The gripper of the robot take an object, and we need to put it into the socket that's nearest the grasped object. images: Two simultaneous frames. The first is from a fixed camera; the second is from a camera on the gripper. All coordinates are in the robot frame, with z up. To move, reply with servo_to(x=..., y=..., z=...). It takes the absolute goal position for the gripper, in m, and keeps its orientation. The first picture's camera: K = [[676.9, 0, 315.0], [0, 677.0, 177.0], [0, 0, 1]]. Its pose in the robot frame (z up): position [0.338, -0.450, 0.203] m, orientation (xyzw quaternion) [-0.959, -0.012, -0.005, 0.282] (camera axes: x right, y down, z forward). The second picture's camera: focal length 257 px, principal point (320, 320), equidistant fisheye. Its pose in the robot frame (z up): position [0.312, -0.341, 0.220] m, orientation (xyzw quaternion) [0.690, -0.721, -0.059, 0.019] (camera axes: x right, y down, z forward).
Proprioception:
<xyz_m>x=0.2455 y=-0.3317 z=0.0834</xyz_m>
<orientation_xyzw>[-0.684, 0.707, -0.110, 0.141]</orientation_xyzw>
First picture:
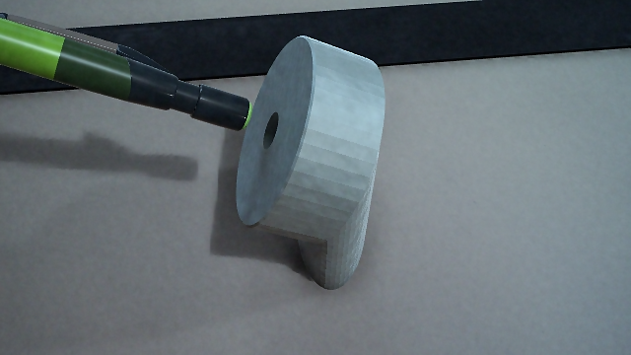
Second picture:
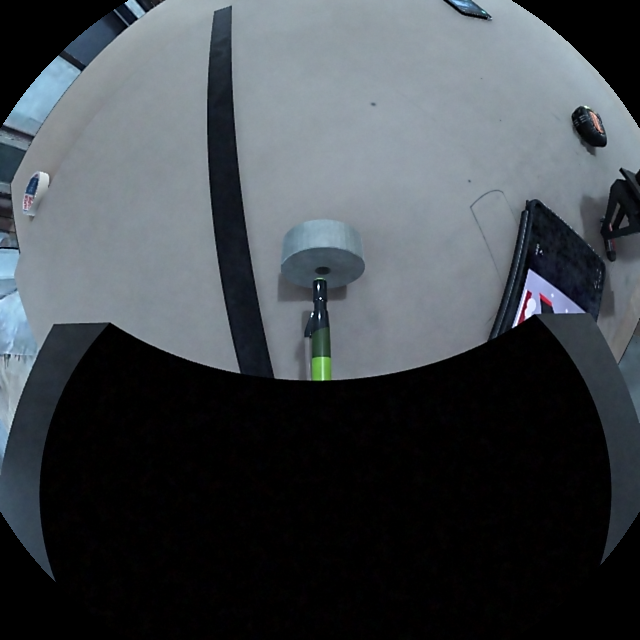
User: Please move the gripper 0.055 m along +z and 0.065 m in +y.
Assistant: servo_to(x=0.2455, y=-0.2667, z=0.1384)
